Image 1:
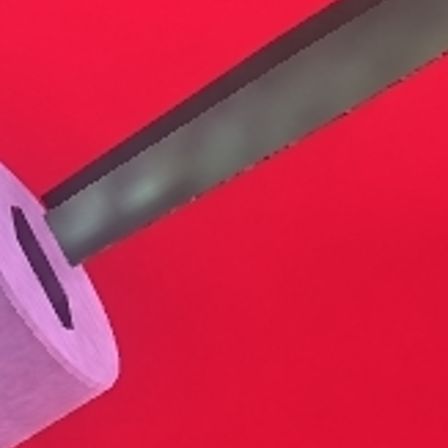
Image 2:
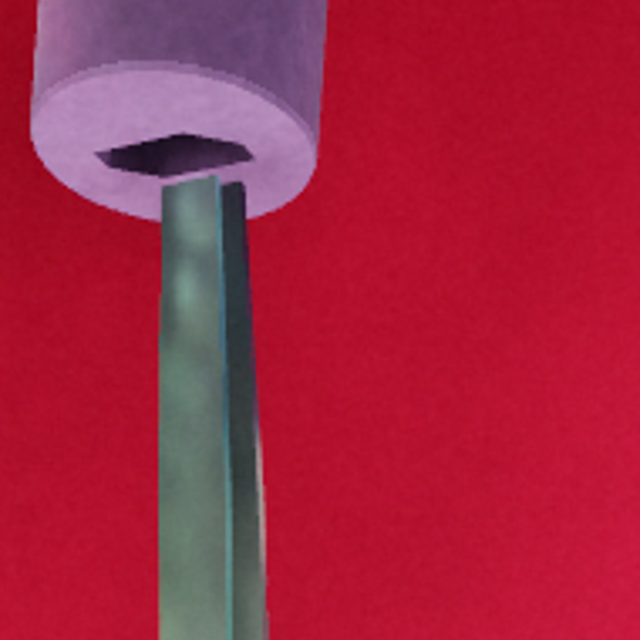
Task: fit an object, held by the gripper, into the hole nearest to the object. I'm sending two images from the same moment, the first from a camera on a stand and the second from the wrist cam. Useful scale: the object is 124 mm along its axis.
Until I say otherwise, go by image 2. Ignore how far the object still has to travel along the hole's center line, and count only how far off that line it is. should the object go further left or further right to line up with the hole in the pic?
further left

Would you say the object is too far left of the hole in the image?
No

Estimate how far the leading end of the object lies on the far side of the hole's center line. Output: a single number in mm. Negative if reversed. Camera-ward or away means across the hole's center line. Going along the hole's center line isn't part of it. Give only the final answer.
-0.2

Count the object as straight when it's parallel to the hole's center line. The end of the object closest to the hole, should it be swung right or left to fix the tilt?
It should be swung right.

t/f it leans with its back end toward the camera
false

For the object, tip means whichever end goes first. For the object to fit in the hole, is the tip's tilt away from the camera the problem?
No
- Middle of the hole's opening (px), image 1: [41, 267]
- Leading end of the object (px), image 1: [53, 234]
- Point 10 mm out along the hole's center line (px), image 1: [140, 206]
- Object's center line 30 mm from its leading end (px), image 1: [358, 47]
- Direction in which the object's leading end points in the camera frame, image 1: [-0.85, 0.51, 0.12]
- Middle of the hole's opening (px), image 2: [174, 156]
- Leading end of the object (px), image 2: [202, 181]
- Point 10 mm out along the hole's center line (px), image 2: [165, 278]
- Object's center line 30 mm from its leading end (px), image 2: [211, 557]
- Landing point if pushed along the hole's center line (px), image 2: [204, 158]
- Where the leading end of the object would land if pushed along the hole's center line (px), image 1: [34, 246]
